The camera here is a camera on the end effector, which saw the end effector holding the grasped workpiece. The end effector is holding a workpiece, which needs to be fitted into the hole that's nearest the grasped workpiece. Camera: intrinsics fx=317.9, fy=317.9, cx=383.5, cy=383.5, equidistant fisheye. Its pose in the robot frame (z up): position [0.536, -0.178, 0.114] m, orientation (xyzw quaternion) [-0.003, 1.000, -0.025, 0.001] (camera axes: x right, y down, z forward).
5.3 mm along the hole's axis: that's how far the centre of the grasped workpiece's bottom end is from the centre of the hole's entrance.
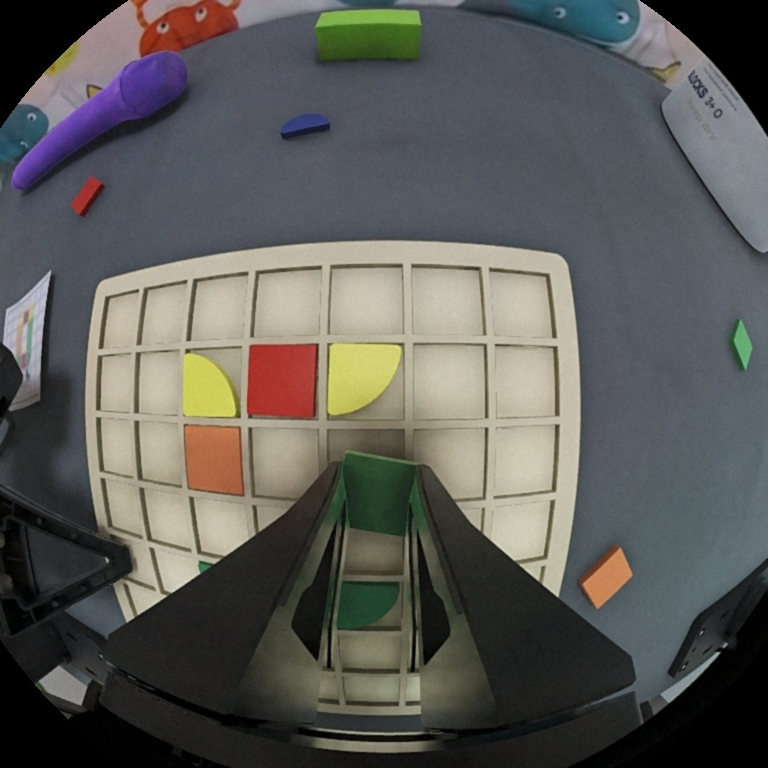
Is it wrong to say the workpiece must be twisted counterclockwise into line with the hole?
No
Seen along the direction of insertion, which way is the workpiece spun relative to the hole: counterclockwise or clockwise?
It's spun clockwise.
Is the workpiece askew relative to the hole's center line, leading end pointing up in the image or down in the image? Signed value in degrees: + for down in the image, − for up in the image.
-1.9
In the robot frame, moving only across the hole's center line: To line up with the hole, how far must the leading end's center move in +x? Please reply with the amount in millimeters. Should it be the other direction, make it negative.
4.3
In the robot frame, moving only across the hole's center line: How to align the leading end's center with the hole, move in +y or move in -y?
-y
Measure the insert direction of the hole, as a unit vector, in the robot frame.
[0.00, 0.00, -1.00]
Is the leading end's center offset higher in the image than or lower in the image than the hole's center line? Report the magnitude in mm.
7.4 mm lower
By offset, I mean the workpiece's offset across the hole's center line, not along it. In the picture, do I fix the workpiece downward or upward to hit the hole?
Fix it upward in the picture.
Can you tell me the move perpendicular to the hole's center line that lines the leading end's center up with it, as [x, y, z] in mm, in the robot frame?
[4.3, -7.4, 0.0]
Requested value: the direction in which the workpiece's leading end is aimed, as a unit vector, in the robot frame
[0.01, -0.03, -1.00]
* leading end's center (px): (378, 492)
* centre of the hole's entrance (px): (365, 467)
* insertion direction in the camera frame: [0.00, 0.05, 1.00]
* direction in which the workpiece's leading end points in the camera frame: [0.00, 0.02, 1.00]
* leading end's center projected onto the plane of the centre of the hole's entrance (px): (378, 488)
